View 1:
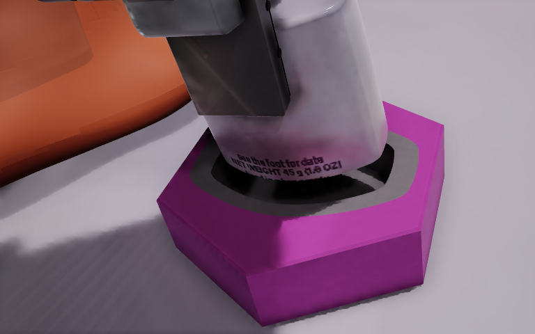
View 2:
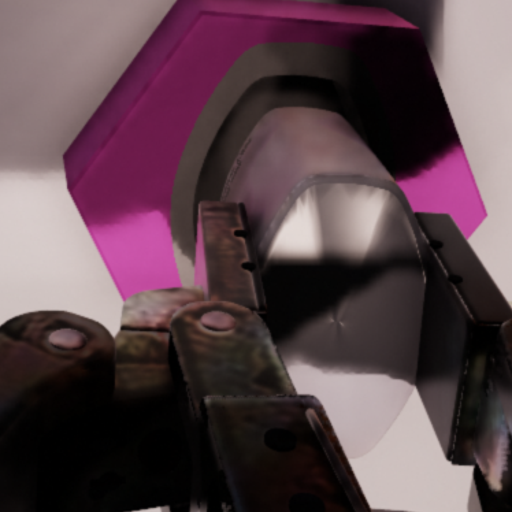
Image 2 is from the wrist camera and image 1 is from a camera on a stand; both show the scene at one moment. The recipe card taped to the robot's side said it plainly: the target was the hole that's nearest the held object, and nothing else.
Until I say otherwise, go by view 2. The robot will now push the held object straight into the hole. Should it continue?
No. Tilt the held object's tail end 7 deg right and 5 deg down in the image, pivoting on its leading end. Then push it straight in.
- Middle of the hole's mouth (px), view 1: (300, 160)
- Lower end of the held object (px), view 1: (303, 141)
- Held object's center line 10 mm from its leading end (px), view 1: (293, 115)
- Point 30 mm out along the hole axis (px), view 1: (281, 69)
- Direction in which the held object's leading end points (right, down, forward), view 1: [0.31, 0.68, 0.66]
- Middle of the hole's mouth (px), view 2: (283, 203)
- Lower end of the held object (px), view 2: (294, 226)
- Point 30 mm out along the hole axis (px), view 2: (328, 271)
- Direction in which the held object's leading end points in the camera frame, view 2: [0.02, -0.18, 0.98]
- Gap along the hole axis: 6.6 mm
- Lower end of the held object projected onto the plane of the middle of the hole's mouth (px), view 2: (285, 212)
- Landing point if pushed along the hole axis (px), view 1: (307, 160)

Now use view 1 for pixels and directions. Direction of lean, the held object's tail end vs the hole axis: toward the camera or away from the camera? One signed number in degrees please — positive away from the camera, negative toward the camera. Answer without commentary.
-5
